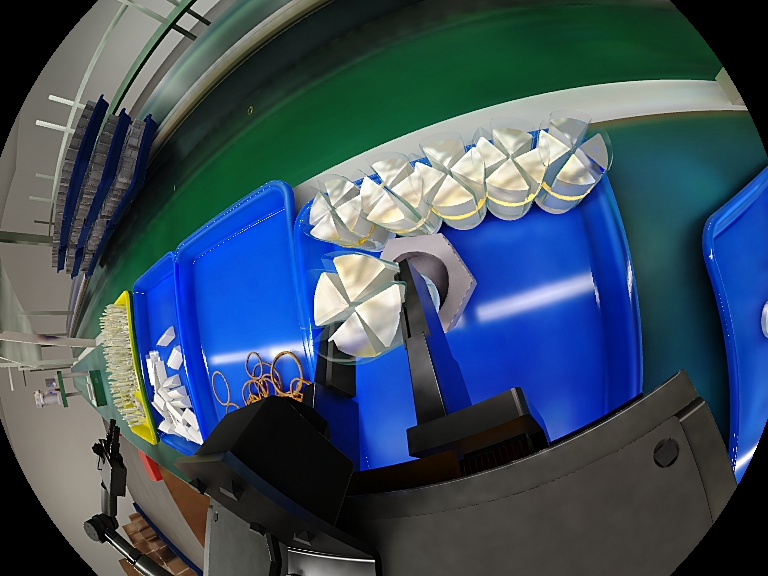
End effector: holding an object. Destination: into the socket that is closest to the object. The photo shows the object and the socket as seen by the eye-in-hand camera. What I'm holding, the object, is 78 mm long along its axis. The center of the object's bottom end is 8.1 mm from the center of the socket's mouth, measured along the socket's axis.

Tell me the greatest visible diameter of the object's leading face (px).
60

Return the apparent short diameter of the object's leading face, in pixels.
56

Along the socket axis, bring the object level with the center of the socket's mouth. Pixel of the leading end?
(414, 301)

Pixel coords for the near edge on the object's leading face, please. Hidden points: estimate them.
(440, 302)

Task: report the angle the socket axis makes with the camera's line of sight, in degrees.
17

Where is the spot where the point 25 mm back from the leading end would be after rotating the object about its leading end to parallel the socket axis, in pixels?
(396, 303)

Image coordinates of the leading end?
(411, 301)

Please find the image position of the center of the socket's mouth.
(416, 284)

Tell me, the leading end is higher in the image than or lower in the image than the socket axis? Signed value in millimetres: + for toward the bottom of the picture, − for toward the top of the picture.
11

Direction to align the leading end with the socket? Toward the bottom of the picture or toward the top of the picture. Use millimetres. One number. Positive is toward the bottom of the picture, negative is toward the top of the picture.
-11

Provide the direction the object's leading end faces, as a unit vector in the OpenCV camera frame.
[0.41, 0.02, 0.91]

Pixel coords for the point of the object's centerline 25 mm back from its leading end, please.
(395, 303)
